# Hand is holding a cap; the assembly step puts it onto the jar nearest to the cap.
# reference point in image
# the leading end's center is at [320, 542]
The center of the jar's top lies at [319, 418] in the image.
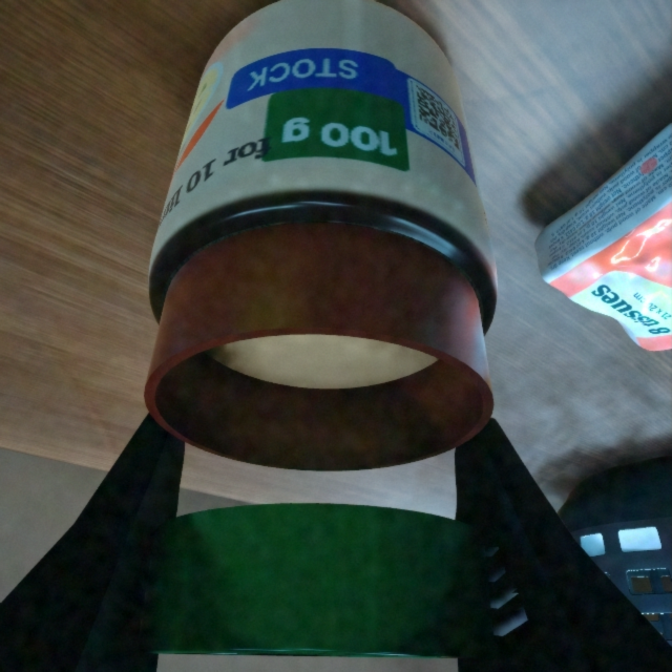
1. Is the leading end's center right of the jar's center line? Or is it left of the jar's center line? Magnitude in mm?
right, 1 mm
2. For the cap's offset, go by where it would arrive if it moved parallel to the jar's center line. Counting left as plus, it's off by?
-1 mm
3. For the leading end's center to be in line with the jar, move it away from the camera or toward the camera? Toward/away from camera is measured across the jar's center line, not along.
toward
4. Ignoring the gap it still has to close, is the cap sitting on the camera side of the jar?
No
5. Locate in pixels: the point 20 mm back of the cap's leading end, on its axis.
[317, 652]
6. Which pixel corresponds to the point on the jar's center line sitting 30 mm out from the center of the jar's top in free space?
[313, 611]
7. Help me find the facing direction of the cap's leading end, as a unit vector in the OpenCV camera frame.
[0.01, -0.85, 0.52]
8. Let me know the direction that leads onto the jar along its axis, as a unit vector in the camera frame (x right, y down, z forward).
[0.02, -0.85, 0.53]
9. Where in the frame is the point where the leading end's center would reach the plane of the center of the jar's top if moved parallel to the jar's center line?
[322, 474]
